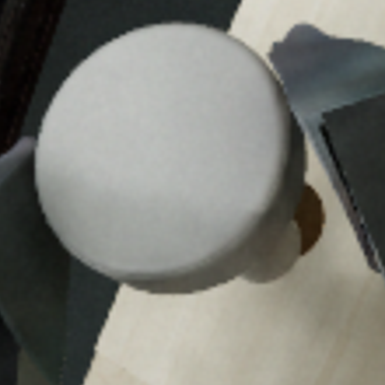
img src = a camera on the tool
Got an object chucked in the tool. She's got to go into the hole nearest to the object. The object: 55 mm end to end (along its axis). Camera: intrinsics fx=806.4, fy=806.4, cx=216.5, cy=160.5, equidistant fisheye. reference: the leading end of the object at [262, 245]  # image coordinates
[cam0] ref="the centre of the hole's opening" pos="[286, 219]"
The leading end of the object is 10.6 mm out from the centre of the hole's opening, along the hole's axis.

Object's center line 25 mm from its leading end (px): [223, 208]
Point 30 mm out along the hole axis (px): [210, 198]
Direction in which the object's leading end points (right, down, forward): [0.29, 0.32, 0.90]
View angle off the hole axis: 25°
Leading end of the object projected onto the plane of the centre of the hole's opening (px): [286, 249]
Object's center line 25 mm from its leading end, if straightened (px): [192, 231]
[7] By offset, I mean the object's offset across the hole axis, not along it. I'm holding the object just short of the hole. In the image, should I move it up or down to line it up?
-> up
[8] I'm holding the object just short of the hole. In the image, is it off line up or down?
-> down
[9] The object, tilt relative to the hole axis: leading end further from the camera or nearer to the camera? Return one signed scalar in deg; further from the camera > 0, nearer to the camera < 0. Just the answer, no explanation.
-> +10
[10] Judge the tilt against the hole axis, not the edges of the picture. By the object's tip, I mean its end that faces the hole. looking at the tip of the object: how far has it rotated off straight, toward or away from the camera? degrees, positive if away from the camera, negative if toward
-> +10°
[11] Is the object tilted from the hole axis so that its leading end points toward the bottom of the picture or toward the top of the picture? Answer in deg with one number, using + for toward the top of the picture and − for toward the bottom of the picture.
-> -11
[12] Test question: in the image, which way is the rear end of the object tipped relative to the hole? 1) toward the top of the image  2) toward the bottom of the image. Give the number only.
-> 1
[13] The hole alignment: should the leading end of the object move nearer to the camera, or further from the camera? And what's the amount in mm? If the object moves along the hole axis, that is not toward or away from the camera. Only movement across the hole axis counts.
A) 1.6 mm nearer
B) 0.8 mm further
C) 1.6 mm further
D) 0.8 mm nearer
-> C
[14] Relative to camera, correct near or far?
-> Far
